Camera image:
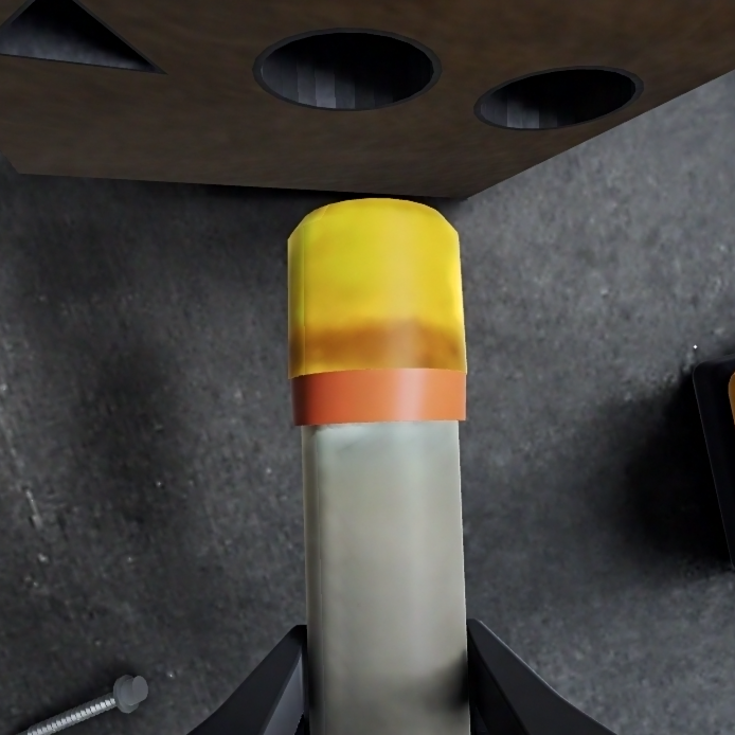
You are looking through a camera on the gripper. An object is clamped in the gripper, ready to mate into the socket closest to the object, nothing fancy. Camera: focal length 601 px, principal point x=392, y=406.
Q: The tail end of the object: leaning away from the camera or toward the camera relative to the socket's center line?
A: Toward

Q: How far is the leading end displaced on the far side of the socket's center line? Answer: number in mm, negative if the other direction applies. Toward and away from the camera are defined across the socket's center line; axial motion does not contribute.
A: -6.5

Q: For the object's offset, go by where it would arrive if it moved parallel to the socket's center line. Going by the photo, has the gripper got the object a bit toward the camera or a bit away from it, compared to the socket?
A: A bit toward the camera, 6.5 mm.

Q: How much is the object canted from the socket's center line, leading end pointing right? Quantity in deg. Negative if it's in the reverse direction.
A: 0

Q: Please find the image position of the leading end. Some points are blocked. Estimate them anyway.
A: x=373, y=225

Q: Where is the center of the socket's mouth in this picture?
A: x=348, y=75

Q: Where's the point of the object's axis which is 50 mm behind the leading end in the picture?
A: x=383, y=527

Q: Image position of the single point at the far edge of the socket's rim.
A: x=350, y=108

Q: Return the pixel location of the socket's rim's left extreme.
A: x=261, y=77

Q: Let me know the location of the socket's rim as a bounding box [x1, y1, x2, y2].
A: [260, 32, 434, 108]

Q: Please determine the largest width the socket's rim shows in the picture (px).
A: 173 px

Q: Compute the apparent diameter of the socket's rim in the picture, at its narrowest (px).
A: 76 px

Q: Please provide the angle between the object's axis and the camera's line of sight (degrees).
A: 71°

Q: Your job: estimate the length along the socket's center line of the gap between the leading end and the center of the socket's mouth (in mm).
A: 26.5 mm

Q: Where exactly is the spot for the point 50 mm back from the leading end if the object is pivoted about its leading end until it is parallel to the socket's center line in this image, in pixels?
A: x=384, y=517

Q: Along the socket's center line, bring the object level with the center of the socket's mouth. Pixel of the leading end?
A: x=366, y=58

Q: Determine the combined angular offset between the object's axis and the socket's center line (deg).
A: 9°
